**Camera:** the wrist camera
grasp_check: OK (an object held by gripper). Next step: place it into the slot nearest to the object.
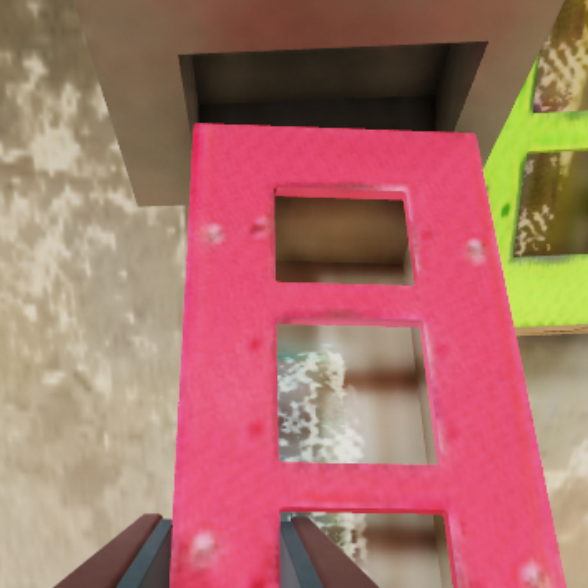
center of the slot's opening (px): (323, 123)
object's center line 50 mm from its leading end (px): (331, 321)
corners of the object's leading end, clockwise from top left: (193, 123), (475, 133), (426, 262), (202, 255)
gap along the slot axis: 18 mm
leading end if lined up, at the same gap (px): (323, 179)
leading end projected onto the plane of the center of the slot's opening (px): (323, 148)

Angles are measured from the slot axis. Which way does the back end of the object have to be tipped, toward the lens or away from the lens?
Away from the lens

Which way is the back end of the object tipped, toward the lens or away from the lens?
Toward the lens

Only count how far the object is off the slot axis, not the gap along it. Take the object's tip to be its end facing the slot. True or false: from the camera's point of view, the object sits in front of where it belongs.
False

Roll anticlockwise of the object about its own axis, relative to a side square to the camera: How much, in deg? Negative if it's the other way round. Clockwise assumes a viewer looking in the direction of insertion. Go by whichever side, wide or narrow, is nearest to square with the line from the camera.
-13

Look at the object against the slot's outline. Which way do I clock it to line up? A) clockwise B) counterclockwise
B

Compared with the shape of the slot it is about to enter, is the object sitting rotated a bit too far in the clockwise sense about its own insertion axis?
Yes

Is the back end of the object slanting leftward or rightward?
It slants rightward.
